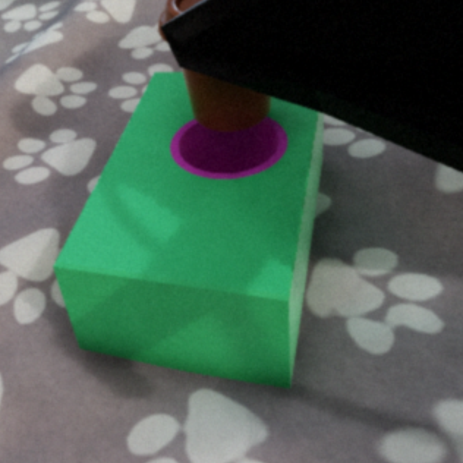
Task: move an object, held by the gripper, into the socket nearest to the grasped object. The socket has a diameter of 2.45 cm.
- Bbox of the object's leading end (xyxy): [193, 92, 271, 134]
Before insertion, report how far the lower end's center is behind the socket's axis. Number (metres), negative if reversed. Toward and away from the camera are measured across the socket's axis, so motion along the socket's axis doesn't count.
0.010
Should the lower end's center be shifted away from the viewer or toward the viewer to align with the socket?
Toward
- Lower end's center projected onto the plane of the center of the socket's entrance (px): x=232, y=119
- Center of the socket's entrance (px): x=227, y=142
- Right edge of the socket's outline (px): x=278, y=138
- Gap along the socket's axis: 0.002 m
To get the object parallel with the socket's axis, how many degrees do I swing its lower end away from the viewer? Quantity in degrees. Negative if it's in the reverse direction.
2
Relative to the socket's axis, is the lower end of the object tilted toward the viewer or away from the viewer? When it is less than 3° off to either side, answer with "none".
none
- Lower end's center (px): x=231, y=112
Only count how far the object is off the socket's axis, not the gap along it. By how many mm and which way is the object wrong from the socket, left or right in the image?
2 mm right
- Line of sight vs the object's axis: 58°
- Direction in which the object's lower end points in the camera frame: [0.21, 0.80, 0.56]
